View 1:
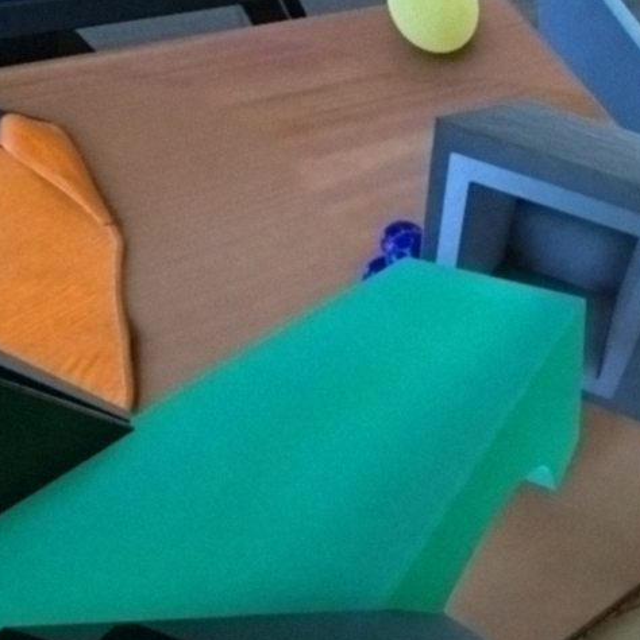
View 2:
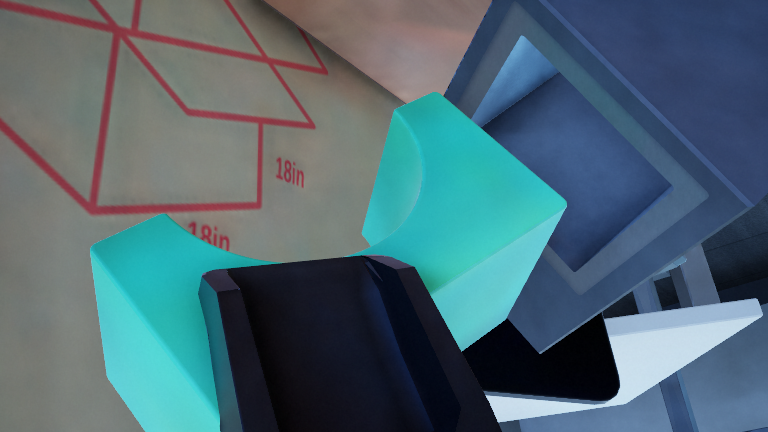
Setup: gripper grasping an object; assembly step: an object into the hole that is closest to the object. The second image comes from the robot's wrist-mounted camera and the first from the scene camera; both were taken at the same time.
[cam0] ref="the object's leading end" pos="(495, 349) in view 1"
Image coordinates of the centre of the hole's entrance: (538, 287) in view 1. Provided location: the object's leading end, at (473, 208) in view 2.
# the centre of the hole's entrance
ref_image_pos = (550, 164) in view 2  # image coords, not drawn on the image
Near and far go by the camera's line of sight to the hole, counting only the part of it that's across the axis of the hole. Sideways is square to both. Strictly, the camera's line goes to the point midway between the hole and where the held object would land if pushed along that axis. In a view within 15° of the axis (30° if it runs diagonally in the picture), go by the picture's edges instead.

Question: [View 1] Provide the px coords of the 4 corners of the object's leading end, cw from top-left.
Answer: (407, 253), (587, 295), (579, 440), (430, 388)
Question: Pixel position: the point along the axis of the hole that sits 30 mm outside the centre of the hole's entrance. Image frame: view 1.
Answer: (477, 391)
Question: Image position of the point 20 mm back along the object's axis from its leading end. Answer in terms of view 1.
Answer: (411, 449)
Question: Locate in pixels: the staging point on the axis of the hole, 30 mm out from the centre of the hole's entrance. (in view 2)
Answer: (433, 255)
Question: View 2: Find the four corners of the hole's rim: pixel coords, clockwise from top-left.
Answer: (521, 33), (675, 188), (574, 273), (455, 145)
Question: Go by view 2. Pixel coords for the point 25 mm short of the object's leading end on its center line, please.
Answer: (362, 273)
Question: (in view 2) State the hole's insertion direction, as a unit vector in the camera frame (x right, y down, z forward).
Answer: [0.73, -0.53, 0.44]
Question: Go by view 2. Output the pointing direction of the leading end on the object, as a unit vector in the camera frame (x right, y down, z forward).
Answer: [0.73, -0.40, 0.55]
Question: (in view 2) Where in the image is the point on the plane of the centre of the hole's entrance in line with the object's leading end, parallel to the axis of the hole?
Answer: (546, 152)
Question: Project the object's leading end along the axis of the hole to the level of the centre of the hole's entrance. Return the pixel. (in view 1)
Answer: (530, 293)
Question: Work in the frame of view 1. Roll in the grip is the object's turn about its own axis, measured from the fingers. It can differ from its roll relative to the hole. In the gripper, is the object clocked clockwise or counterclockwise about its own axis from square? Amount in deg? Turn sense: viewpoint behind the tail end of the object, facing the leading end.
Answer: counterclockwise, 8°
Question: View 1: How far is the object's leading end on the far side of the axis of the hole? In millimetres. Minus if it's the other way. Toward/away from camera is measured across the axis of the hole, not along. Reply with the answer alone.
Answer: 2
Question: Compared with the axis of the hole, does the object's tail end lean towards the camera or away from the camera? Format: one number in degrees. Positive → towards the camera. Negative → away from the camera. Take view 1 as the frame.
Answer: -6
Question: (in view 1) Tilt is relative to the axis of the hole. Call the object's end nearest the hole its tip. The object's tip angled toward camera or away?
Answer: toward
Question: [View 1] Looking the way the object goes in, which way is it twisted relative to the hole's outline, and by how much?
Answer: Counterclockwise, 13°
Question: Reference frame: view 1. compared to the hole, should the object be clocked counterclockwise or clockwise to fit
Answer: clockwise
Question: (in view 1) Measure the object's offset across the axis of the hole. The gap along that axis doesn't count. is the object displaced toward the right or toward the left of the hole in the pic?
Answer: toward the left
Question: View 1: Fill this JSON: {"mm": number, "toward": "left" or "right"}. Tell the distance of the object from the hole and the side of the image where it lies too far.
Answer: {"mm": 1, "toward": "left"}
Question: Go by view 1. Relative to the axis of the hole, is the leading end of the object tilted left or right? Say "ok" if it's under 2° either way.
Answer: right
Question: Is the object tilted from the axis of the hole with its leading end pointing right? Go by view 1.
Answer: yes
